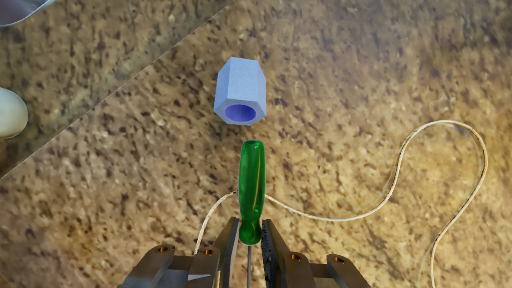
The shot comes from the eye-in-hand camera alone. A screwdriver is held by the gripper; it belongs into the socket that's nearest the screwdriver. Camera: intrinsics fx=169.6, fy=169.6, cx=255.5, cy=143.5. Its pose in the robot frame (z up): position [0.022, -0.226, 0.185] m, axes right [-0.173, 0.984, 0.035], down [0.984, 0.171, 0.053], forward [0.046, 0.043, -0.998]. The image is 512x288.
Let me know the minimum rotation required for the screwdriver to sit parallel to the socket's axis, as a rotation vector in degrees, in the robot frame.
[4, -27, 0]
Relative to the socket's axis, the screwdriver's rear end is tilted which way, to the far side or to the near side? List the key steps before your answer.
If it were straight, the screwdriver would be seen about 66° from end-on
It's seen about 93° from end-on
Its rear end leans 93 - 66 = 27° to the far side, so its leading end points to the near side
Answer: far side
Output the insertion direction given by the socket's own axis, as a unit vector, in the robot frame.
[-0.89, -0.13, -0.44]
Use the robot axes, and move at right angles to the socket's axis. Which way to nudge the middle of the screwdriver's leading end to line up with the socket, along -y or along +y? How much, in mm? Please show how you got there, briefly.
Move right ≈ -11.0 mm, along [-0.14, 0.99, -0.02]
Move to the far side ≈ -15.9 mm, along [0.43, 0.04, -0.90]
y: -11.0 × 0.99 + -15.9 × 0.04 = -11.5 mm
Answer: 11.5 mm -y
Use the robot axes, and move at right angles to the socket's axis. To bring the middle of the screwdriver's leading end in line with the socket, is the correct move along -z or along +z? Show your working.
Move right ≈ -11.0 mm, along [-0.14, 0.99, -0.02]
Move to the far side ≈ -15.9 mm, along [0.43, 0.04, -0.90]
z: -11.0 × -0.02 + -15.9 × -0.9 = 14.5 mm
Answer: +z
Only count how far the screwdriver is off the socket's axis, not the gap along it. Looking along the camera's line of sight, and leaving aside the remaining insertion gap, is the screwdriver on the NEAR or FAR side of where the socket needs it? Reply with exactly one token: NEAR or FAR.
FAR
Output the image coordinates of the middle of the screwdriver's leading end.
[253, 140]
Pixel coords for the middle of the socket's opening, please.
[240, 113]
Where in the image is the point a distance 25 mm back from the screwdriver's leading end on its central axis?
[252, 169]
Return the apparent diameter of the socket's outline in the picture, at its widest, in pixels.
32
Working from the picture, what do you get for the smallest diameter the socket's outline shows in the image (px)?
17
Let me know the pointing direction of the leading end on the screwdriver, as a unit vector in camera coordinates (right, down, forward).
[0.03, -1.00, -0.08]
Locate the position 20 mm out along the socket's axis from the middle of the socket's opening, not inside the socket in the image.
[239, 137]
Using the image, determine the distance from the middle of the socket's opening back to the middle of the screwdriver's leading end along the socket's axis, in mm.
14.5
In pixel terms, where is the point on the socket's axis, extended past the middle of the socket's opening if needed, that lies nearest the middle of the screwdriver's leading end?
[239, 130]
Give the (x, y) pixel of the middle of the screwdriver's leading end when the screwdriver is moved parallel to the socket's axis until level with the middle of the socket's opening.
[253, 124]
